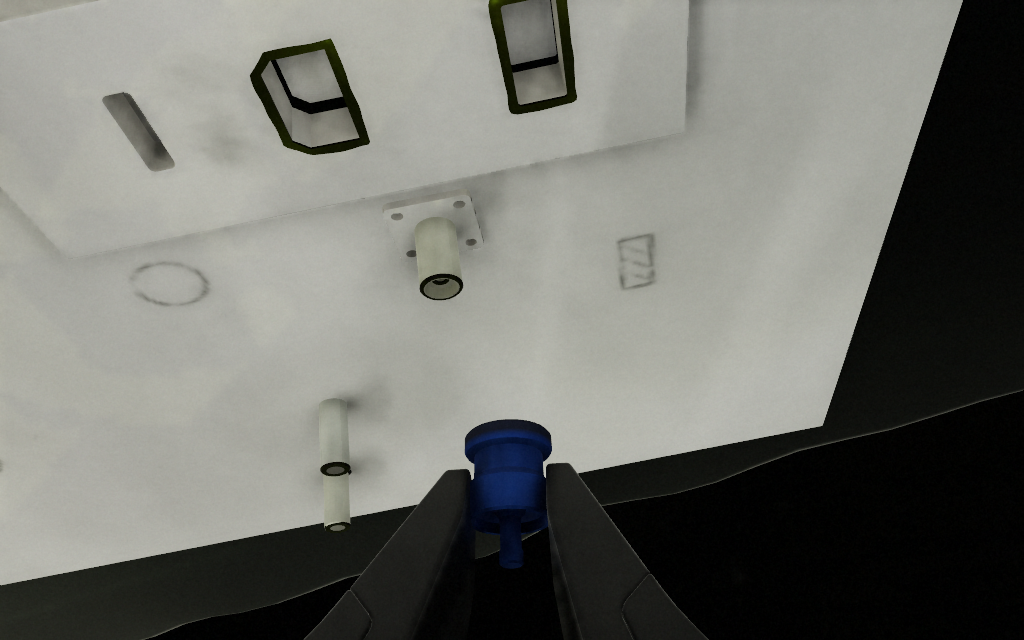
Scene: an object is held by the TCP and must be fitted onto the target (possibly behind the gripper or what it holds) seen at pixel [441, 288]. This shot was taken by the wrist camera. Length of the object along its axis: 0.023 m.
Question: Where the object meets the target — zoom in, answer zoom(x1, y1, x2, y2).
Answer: zoom(230, 170, 680, 620)
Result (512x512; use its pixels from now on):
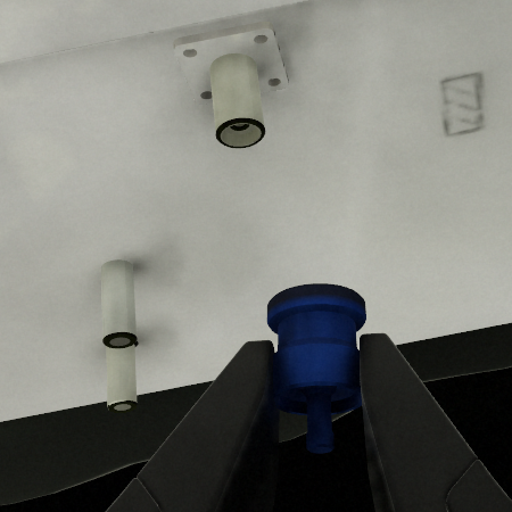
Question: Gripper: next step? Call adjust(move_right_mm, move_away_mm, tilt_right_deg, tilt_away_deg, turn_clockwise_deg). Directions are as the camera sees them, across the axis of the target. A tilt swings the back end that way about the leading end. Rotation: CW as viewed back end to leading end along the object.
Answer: adjust(-8.2, 3.7, 7, -1, 0)
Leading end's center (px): (316, 302)
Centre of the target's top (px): (241, 135)
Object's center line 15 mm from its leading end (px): (318, 398)
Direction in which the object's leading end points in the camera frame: [-0.02, -0.84, 0.54]
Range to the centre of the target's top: 17.8 cm
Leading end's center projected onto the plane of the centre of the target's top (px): (286, 115)
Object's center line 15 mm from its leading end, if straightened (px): (331, 396)
